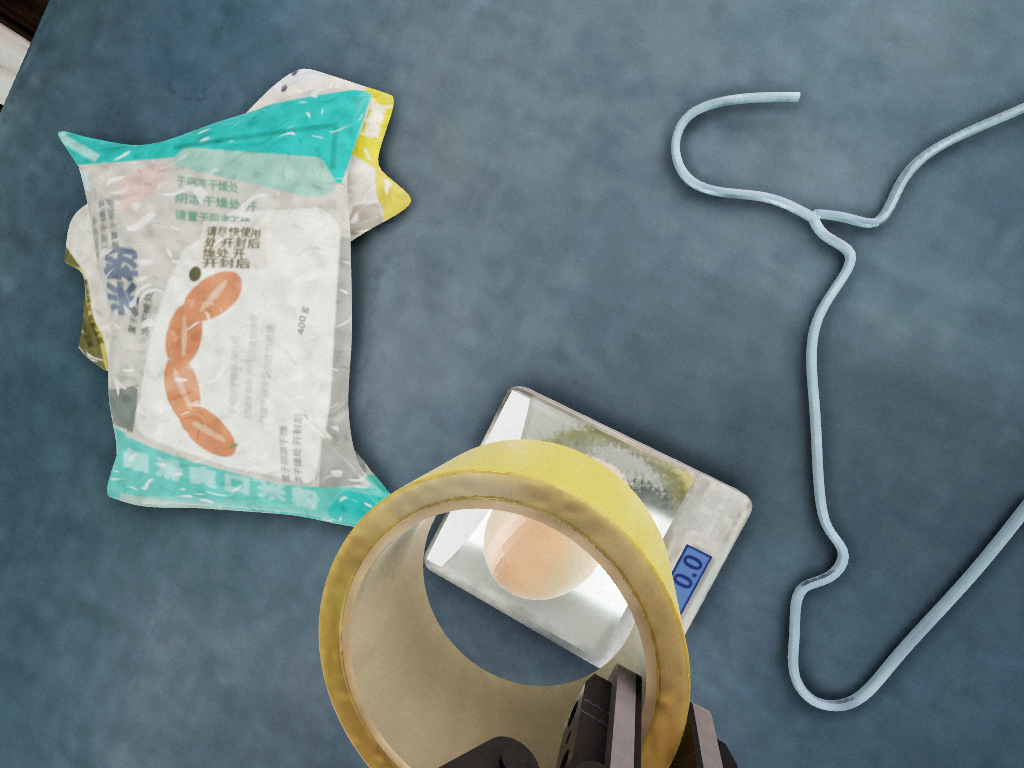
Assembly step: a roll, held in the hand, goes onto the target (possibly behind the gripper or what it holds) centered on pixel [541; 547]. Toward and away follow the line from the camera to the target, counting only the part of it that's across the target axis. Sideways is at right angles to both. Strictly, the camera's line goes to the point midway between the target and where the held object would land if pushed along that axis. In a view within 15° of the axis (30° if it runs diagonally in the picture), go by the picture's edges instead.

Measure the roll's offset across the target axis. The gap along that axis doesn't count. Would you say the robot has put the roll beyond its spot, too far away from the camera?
Yes
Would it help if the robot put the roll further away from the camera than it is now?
No
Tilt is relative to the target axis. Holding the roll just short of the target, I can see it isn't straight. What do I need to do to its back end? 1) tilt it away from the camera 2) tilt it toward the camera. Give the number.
2
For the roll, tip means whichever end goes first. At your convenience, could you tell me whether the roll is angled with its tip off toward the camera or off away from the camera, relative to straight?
Toward
